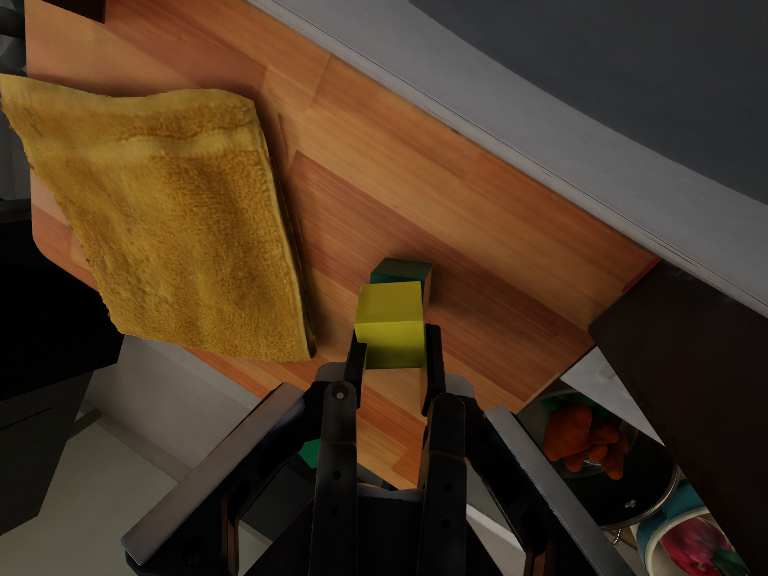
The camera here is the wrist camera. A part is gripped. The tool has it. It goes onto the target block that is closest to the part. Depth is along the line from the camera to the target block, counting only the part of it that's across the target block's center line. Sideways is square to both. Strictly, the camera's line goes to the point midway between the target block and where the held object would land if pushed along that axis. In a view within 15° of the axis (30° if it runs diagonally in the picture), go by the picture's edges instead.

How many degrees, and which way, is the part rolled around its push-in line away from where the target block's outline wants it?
6° counterclockwise.
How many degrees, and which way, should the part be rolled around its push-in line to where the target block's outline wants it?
6° clockwise.
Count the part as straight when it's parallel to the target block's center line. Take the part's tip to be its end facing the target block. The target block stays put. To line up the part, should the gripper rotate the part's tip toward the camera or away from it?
Rotate the tip 6° away from the camera.
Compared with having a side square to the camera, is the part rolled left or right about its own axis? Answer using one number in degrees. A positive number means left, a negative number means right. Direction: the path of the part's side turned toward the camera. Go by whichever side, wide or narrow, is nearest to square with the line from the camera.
7
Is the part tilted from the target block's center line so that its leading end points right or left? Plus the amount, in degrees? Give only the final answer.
left, 17°
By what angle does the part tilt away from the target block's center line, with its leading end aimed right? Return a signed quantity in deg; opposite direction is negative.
-17
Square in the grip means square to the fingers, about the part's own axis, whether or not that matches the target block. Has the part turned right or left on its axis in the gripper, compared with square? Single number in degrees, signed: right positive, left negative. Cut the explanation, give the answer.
-11
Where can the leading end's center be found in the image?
x=393, y=305
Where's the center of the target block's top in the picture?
x=395, y=301
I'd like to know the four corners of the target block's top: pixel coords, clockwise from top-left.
x=369, y=272, x=425, y=280, x=420, y=330, x=368, y=321
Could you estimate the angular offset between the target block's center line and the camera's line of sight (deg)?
28°
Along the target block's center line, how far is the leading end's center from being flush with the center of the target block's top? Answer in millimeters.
8 mm
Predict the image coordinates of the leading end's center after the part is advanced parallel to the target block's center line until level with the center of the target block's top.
x=396, y=299
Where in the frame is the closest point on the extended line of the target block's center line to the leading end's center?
x=391, y=308
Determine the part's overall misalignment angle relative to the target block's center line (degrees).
18°
